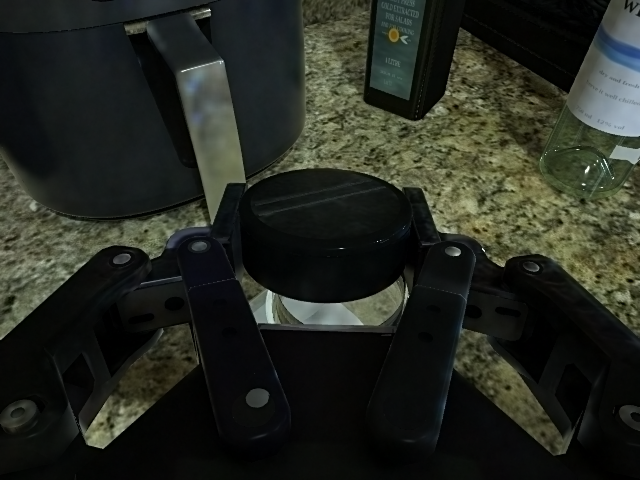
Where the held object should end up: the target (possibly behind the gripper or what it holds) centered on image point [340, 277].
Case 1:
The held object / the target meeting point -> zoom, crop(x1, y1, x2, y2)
crop(160, 100, 490, 430)
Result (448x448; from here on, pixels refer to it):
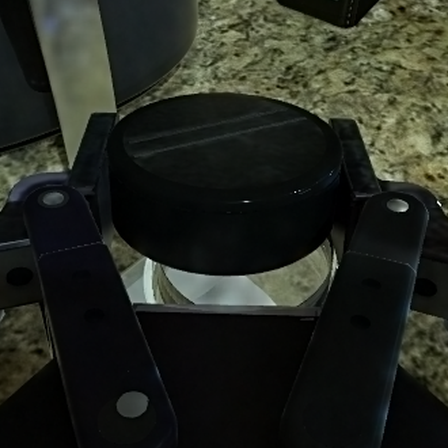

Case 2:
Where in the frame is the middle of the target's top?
(245, 240)

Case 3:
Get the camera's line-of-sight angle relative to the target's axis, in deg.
37°

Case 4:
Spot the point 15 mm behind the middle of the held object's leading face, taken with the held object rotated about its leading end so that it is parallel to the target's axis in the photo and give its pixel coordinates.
(223, 165)

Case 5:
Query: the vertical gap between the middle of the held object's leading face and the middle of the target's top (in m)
0.012 m

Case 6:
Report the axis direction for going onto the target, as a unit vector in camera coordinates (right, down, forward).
[-0.01, 0.66, 0.75]

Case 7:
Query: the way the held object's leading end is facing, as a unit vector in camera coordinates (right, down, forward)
[-0.02, 0.85, 0.52]

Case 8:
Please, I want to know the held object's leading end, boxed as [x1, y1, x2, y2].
[111, 154, 333, 277]

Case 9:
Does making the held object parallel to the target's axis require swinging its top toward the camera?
yes

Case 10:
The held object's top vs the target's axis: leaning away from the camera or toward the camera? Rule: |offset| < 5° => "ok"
away

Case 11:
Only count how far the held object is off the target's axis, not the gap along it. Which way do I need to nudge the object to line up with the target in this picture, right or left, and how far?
Right, 6 mm

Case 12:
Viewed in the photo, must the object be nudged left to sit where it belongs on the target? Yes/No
No

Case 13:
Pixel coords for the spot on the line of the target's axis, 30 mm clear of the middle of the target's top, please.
(250, 160)

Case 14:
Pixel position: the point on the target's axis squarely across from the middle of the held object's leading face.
(247, 210)

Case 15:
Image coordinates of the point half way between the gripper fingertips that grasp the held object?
(222, 139)

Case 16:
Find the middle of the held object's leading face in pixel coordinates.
(222, 206)

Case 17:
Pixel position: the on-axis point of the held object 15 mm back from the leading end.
(224, 153)

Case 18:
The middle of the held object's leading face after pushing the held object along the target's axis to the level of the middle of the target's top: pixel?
(222, 237)

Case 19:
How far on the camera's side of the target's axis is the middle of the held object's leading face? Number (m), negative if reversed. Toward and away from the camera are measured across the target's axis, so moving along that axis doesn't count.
-0.001

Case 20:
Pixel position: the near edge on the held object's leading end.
(217, 277)

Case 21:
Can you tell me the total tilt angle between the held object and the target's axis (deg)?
17°
